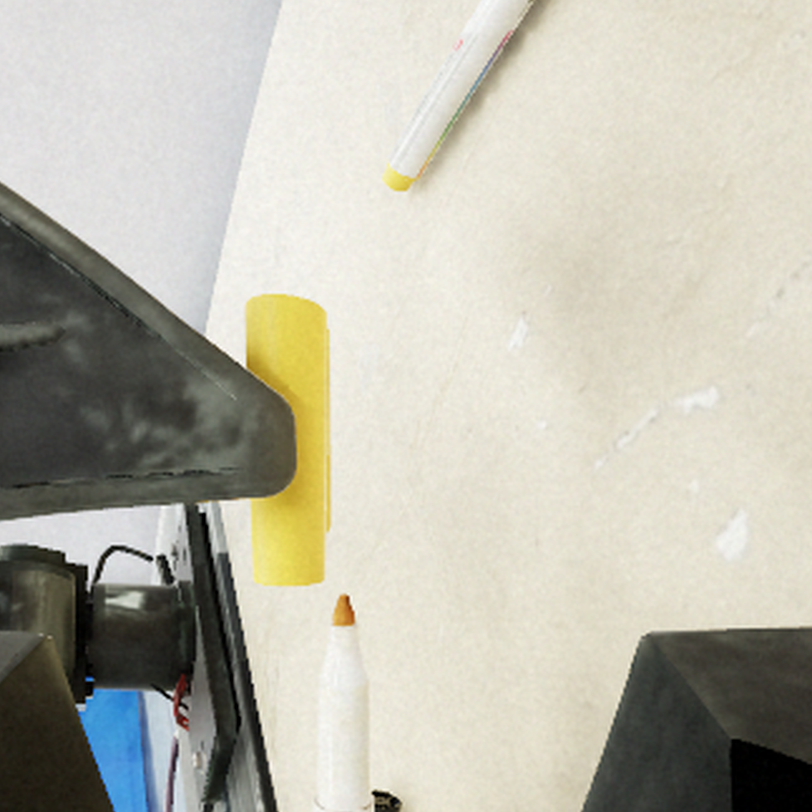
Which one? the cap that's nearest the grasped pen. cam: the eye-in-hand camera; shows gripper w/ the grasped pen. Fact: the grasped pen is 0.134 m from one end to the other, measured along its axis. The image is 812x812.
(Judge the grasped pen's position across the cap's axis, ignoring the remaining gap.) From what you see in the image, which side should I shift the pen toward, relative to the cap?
The left
